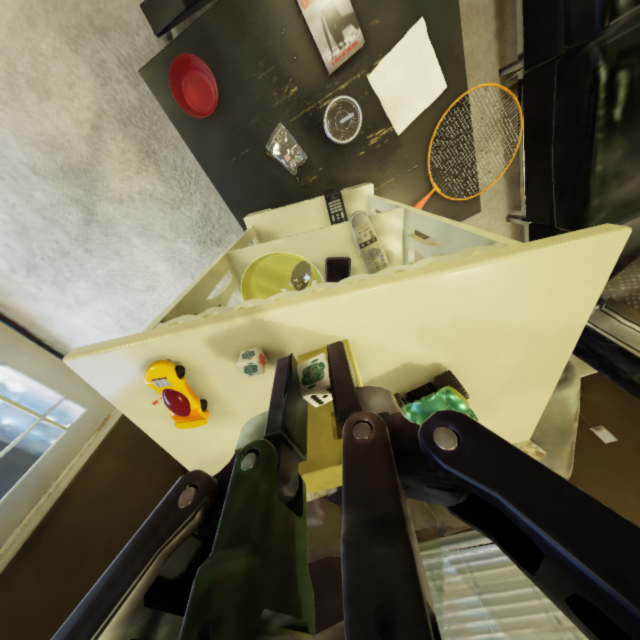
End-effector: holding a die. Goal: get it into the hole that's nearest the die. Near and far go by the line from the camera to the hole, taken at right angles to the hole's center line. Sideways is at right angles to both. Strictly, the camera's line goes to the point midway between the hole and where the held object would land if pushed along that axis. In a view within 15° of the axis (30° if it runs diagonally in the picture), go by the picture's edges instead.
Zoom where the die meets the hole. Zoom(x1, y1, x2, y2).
zoom(260, 330, 390, 460)
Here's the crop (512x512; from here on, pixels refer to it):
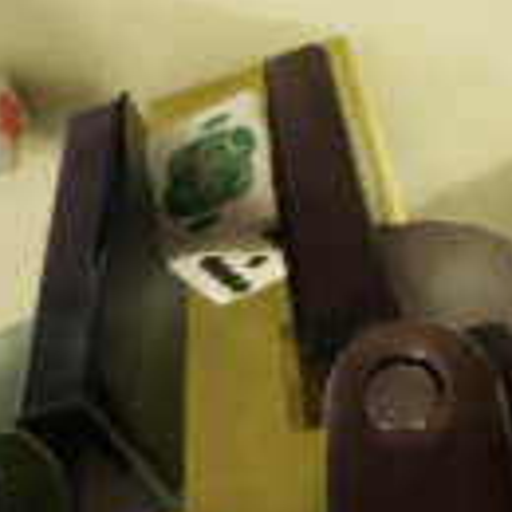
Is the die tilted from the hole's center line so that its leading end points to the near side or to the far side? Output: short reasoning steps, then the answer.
Leading end at (258, 221)
10 mm back along its center line: (230, 191)
If it were straight, that would be at (228, 167)
The difference has a component of 18.4 px to the near side
At about 6.07 px/mm, that's 18.4 / 6.07 = 3.0 mm
Its back end leans asin(3.0 / 10) = 17° that way, so its leading end points to the far side
Answer: Far side
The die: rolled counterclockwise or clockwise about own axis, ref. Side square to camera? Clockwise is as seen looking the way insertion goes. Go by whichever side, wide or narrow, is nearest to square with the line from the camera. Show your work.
Across its leading end, its midline runs from (200, 248) to (317, 193)
Square to the camera, that would run from (211, 268) to (304, 174)
So it's rolled about 22° clockwise
Answer: Clockwise
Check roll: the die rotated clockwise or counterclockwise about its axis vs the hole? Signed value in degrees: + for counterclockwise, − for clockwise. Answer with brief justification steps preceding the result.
Across its leading end, its midline runs from (200, 248) to (317, 193)
Matched to the hole, that would run from (198, 240) to (319, 201)
So it's rolled about 7° counterclockwise
Answer: 7
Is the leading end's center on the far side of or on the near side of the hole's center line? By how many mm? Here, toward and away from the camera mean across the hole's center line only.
0.2 mm to the near side
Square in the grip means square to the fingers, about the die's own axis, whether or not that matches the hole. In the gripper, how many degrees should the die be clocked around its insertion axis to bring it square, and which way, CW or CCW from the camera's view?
9° CW
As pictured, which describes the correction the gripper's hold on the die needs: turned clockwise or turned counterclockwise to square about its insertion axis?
It needs to be turned clockwise.
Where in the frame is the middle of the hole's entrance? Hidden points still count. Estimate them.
(338, 360)
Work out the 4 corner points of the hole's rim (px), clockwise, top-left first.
(276, 325), (382, 293), (408, 401), (289, 435)
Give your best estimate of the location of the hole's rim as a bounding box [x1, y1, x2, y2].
[276, 293, 408, 435]
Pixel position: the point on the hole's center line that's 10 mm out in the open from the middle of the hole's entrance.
(315, 320)
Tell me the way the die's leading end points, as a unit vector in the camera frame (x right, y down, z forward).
[0.33, 0.56, 0.76]
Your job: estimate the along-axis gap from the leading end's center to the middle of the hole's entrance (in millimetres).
31.7
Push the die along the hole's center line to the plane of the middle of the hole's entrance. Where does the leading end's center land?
(337, 362)
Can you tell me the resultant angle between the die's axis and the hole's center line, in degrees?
19
